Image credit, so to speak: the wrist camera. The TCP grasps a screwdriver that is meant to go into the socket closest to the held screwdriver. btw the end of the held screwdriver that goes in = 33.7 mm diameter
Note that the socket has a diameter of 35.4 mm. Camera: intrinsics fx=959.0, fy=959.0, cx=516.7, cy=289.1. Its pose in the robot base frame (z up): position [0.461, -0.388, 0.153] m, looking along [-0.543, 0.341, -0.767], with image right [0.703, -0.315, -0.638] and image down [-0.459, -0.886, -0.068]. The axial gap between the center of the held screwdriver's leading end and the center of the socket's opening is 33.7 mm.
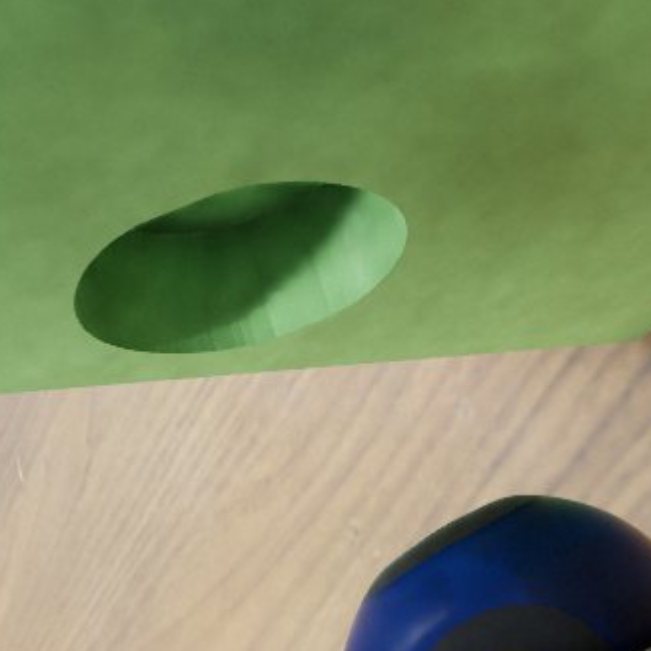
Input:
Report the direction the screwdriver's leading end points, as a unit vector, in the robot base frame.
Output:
[-0.07, 0.97, 0.24]
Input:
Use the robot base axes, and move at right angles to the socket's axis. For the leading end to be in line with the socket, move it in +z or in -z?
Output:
+z
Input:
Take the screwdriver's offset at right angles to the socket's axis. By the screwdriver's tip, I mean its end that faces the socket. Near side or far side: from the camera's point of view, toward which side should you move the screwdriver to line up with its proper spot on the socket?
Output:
Far side
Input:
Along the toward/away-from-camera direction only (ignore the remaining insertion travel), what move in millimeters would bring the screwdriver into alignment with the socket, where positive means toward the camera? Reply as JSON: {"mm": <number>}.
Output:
{"mm": -5}
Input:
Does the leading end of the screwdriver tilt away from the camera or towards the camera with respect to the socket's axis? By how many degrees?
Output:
Towards, 9°
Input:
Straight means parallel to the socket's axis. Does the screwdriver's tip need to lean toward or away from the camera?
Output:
It needs to lean away from the camera.
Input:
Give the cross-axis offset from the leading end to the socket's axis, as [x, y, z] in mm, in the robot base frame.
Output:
[-11.0, -0.6, 3.8]
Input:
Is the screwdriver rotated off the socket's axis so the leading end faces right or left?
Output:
Left
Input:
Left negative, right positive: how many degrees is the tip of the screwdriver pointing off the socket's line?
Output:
-11°
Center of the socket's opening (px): [250, 277]
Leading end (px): [439, 528]
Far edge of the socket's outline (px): [276, 338]
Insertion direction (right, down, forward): [-0.35, -0.86, 0.37]
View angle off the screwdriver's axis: 89°
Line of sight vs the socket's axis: 62°
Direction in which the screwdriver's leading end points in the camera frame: [-0.51, -0.84, 0.18]
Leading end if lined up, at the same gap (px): [338, 576]
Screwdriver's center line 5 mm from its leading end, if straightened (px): [457, 580]
